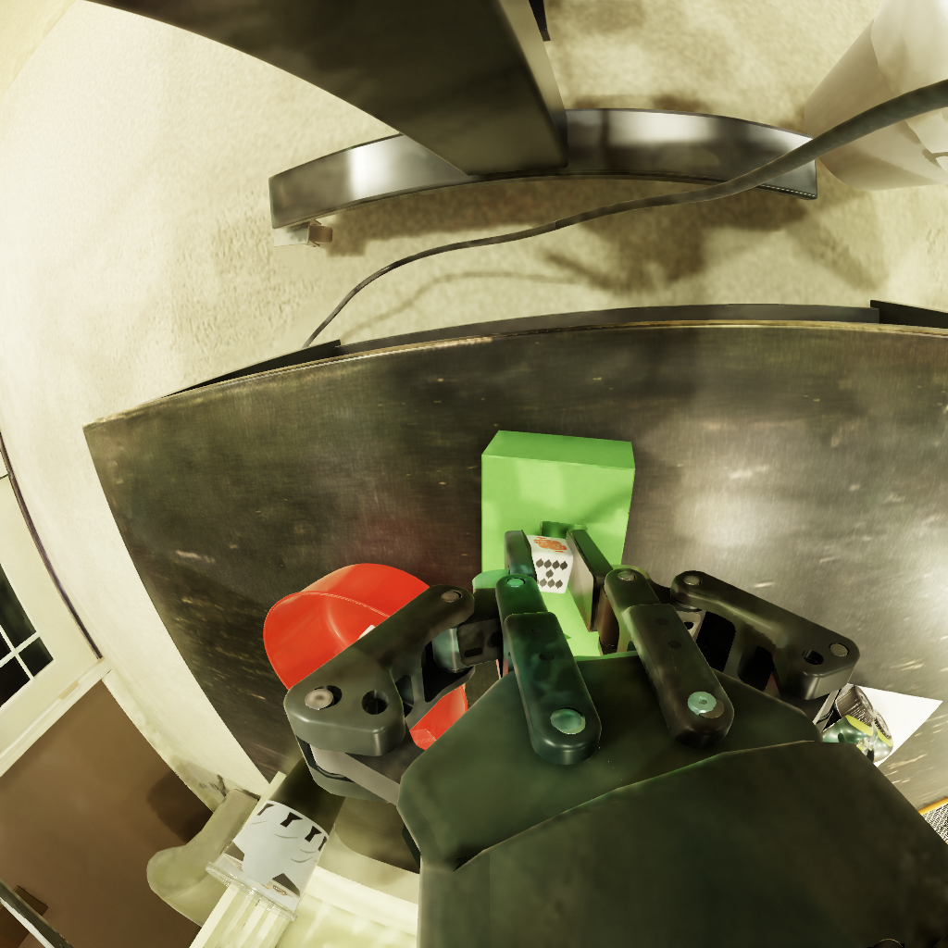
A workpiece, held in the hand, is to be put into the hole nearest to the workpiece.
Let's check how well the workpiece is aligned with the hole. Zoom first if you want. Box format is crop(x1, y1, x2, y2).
crop(460, 450, 630, 620)
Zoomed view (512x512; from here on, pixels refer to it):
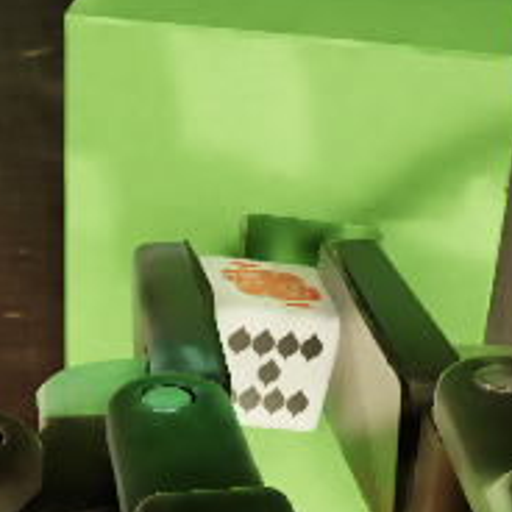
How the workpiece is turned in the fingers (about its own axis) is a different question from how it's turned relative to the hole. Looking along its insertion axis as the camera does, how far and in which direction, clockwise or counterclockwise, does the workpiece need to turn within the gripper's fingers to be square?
It needs to turn 8° counterclockwise in the fingers.
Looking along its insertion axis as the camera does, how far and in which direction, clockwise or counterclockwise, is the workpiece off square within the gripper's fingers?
It's 8° clockwise off square in the fingers.
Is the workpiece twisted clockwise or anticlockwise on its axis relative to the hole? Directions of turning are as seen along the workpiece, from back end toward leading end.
Clockwise
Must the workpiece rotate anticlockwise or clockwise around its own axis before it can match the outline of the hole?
Anticlockwise
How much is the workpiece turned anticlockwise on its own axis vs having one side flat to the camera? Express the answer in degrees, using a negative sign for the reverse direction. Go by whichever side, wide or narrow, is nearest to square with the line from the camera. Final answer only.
-29
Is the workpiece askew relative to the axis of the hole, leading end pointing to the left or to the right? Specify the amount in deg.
Left, 16 degrees
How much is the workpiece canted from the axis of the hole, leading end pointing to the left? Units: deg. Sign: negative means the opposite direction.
+16
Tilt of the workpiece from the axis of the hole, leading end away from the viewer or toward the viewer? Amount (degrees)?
Away, 10 degrees
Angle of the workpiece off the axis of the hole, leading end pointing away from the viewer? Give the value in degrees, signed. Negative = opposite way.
+10
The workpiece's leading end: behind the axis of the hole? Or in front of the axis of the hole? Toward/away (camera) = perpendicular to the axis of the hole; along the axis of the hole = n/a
Behind
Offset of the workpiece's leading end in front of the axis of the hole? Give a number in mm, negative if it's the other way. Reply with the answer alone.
-3.4
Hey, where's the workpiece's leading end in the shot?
x=245, y=314
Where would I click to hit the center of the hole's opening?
x=305, y=281
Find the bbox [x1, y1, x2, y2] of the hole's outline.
[231, 211, 383, 347]
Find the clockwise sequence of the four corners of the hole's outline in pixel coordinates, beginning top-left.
x=239, y=211, x=383, y=227, x=368, y=347, x=231, y=331
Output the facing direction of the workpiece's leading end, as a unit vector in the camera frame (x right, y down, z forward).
[-0.03, -0.27, 0.96]
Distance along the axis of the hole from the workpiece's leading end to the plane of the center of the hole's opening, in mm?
5.4 mm
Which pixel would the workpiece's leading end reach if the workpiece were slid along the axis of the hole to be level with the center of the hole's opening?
x=251, y=292
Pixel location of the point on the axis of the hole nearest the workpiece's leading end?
x=301, y=303
